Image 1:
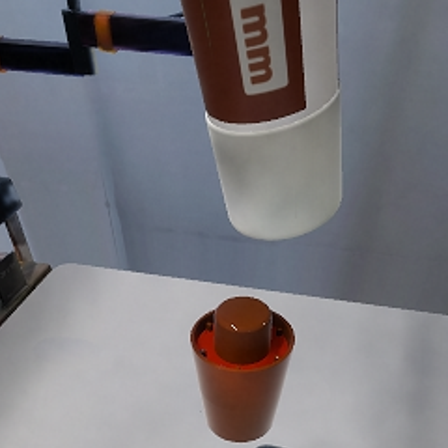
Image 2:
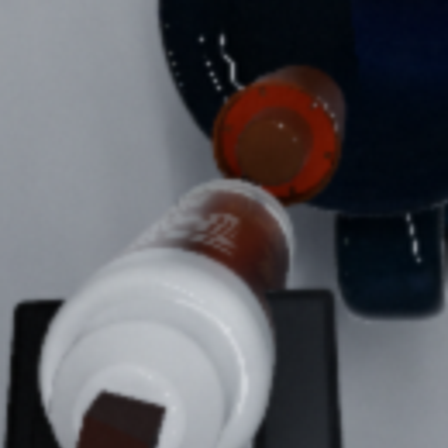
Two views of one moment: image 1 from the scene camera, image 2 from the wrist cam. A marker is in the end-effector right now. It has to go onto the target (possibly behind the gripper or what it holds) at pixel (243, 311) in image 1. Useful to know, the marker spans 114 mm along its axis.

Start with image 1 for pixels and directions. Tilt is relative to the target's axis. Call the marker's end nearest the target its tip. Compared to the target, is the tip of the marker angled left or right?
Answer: Right.
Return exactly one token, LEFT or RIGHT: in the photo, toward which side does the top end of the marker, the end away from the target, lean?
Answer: LEFT
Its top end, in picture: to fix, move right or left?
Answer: right
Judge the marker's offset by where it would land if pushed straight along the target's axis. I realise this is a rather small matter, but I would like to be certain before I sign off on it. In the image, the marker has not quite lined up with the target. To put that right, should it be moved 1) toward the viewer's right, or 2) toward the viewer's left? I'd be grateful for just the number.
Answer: 2
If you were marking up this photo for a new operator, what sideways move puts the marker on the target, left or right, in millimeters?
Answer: Left, 5.6 mm
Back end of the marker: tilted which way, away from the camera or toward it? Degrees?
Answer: Toward the camera, 9°
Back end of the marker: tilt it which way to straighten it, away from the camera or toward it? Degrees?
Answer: Away from the camera, 9°
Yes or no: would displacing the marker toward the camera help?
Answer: Yes
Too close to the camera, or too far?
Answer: Too far.
